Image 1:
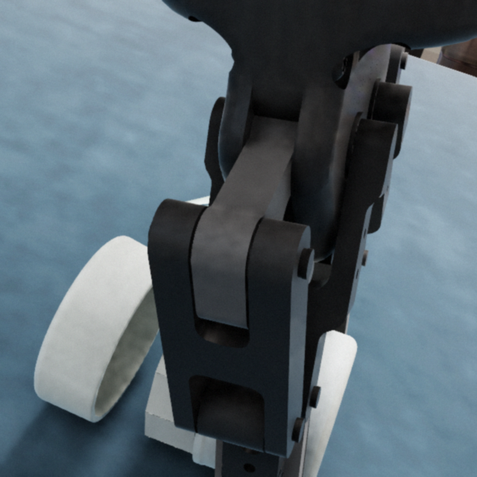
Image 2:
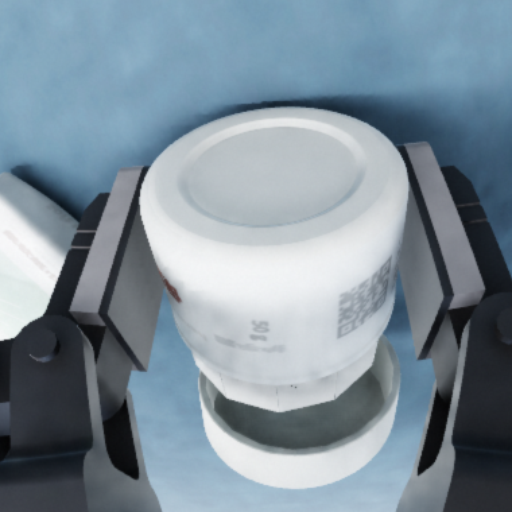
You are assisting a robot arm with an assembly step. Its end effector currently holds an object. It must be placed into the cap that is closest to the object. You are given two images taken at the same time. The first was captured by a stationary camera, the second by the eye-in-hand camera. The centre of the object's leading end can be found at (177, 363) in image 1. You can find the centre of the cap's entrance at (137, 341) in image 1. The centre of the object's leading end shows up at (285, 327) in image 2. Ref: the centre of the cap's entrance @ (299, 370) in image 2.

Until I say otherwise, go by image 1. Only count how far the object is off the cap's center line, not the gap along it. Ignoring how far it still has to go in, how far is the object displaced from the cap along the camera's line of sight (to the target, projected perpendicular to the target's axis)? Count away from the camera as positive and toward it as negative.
+4.9 mm
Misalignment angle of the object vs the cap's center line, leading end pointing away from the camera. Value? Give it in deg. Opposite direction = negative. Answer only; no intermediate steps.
5
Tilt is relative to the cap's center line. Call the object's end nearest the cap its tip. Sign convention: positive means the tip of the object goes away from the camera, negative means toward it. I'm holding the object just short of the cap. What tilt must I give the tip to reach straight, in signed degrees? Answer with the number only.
-5
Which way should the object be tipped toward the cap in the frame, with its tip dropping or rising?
rising
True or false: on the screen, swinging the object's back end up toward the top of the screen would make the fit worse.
True
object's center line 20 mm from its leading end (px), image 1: (239, 385)
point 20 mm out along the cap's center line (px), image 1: (197, 372)
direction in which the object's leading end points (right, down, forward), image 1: [-0.93, -0.31, 0.18]
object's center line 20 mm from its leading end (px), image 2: (281, 274)
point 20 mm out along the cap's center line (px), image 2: (299, 317)
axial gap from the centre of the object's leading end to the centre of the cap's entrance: 12.9 mm
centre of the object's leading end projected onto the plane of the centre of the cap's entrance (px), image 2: (286, 360)
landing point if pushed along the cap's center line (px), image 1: (139, 343)
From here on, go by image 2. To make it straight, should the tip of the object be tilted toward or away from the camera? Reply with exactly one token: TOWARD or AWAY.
TOWARD
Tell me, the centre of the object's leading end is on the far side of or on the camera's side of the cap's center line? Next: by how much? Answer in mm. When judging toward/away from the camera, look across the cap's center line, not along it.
3.6 mm to the far side
